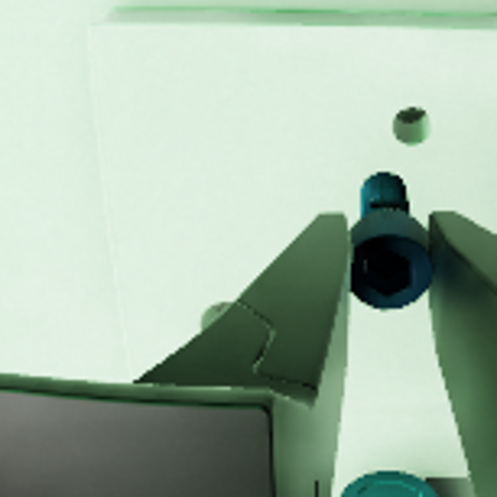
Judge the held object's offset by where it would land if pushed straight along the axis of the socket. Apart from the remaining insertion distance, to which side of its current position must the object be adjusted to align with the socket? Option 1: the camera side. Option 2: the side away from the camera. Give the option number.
2
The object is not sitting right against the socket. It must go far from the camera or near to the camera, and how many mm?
Far from the camera, by 3 mm.
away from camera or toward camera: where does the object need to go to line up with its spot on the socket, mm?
away from camera, 3 mm
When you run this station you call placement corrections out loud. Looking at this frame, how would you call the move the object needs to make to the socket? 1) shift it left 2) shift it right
2
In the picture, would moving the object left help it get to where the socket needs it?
No
